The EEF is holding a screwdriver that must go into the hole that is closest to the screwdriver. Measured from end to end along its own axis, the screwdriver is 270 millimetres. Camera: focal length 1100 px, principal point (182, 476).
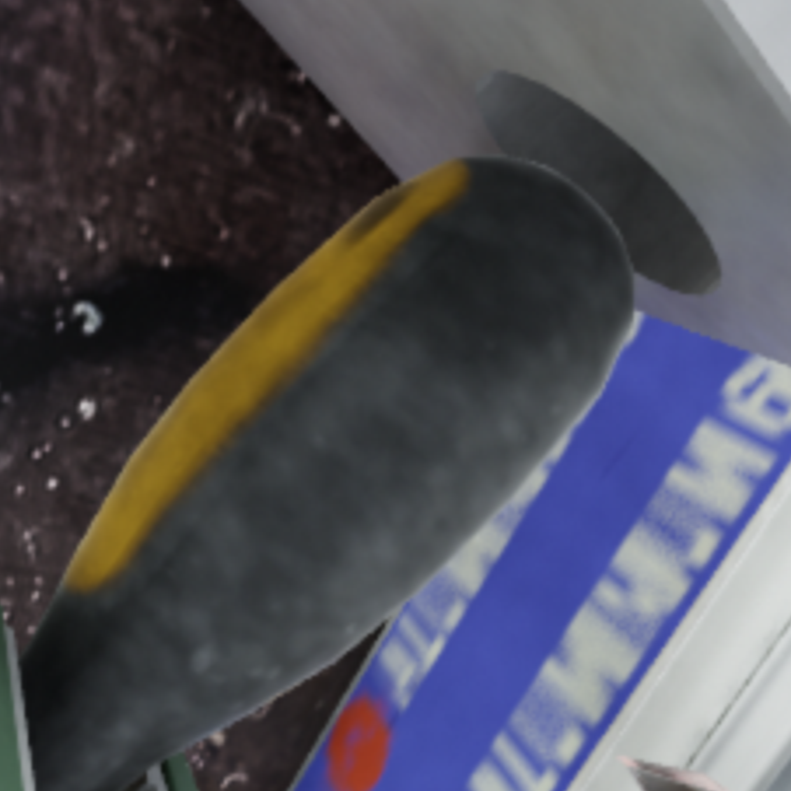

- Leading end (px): (574, 203)
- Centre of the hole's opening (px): (591, 186)
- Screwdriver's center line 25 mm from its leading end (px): (404, 380)
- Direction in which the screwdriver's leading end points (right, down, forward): [0.69, -0.72, -0.05]
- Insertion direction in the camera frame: [0.69, -0.71, -0.14]
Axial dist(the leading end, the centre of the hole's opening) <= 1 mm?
Yes
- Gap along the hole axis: 0.7 mm
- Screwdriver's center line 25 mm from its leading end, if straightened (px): (399, 378)
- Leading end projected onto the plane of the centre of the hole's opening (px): (579, 197)
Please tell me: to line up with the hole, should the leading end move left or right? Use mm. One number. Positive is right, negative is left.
0.0
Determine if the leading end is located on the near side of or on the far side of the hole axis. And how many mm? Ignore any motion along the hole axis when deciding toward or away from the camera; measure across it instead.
5.4 mm to the far side
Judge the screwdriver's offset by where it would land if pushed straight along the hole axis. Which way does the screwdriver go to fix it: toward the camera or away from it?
Toward the camera, 5.4 mm.
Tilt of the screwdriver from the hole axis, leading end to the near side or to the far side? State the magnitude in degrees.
5.2° to the far side
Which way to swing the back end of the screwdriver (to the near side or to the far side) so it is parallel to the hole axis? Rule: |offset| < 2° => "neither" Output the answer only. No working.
Far side
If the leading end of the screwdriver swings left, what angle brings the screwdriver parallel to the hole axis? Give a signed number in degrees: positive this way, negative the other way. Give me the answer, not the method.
-1.2
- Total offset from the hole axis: 5.4 mm
